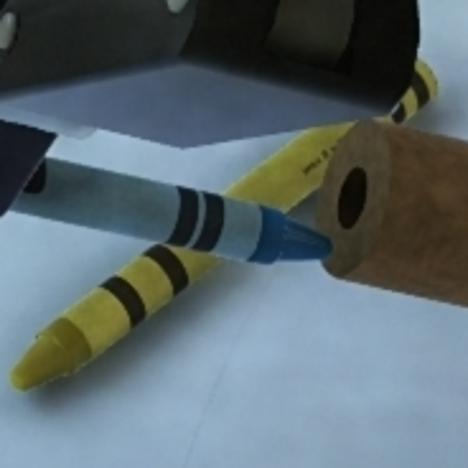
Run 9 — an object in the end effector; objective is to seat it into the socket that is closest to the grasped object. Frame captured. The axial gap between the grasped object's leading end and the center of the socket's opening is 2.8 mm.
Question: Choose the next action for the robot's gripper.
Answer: Move the object 0.008 m up in the image and 0.003 m farther from the camera. Then slide it straight in.
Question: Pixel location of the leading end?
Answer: (331, 249)
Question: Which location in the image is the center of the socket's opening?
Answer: (352, 197)
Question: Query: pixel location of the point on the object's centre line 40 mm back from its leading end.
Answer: (62, 191)
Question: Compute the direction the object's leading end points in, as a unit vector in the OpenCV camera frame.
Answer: [0.90, 0.20, 0.40]
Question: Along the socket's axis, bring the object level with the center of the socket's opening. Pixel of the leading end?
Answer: (349, 253)
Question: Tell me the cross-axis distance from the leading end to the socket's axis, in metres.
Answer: 0.008 m
